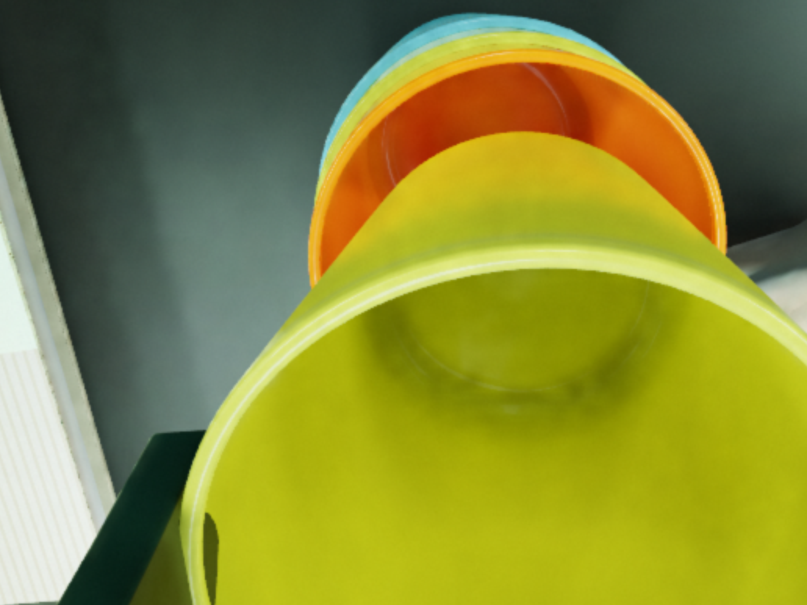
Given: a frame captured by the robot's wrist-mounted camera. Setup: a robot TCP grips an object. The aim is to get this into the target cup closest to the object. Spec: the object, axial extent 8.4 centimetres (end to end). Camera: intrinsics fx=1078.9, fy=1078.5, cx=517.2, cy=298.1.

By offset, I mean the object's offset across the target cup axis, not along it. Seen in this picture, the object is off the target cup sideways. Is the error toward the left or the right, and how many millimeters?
Toward the left, 1.2 mm
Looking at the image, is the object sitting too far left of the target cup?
Yes
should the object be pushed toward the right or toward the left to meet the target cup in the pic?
toward the right
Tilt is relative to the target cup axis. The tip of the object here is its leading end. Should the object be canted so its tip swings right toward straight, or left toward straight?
Left
